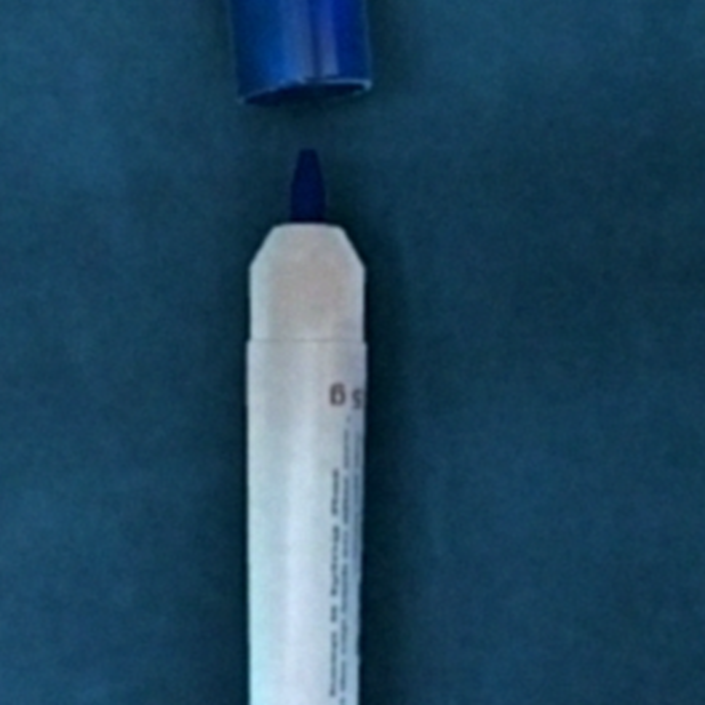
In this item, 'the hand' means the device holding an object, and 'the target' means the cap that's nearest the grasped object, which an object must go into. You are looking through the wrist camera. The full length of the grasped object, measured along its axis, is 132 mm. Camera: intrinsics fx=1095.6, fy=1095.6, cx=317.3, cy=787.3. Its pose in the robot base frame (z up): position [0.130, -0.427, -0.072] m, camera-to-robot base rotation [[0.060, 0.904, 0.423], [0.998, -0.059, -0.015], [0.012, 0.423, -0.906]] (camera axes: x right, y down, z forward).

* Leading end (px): [308, 151]
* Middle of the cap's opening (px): [304, 94]
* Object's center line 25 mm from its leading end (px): [306, 386]
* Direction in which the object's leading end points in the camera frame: [0.01, -0.95, -0.32]
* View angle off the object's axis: 78°
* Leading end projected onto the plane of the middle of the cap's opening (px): [302, 94]
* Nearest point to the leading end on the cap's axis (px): [310, 151]
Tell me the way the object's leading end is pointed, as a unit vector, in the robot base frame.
[-0.99, 0.07, -0.11]
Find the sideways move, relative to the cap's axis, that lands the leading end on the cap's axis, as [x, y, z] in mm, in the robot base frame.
[0.0, 0.2, -0.1]
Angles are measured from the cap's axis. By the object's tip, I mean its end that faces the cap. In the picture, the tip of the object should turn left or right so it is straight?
left
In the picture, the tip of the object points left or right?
right
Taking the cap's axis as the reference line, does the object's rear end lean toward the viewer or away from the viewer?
Toward
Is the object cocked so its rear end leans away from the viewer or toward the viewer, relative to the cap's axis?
Toward
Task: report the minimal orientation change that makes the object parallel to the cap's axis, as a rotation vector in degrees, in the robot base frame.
[0, 7, 7]
